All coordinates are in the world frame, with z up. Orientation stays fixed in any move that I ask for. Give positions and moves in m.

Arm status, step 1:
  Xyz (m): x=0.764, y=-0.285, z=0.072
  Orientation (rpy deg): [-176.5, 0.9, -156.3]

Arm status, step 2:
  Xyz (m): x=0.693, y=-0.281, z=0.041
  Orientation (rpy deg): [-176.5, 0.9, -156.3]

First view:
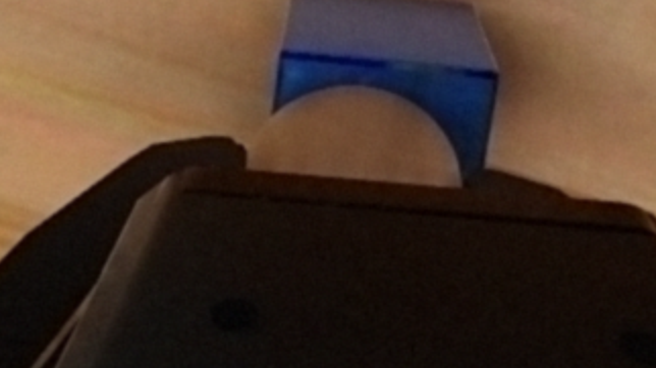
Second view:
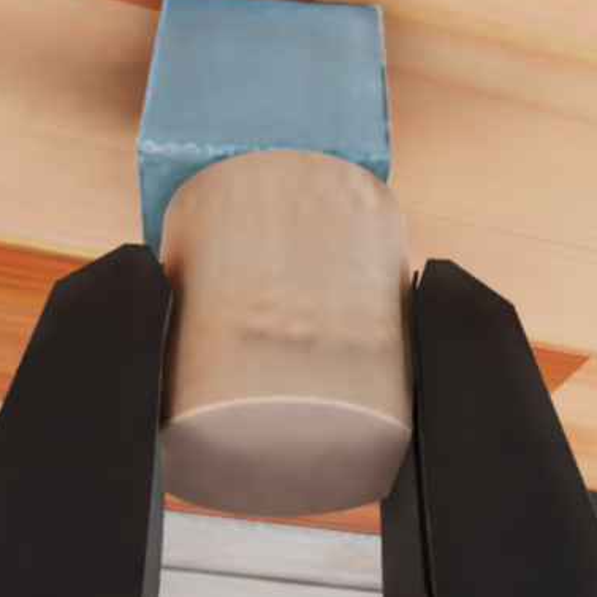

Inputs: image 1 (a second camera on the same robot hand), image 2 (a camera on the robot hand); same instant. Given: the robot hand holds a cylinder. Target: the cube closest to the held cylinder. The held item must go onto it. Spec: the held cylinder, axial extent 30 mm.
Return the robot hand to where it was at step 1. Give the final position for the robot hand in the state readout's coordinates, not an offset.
x=0.764, y=-0.285, z=0.072
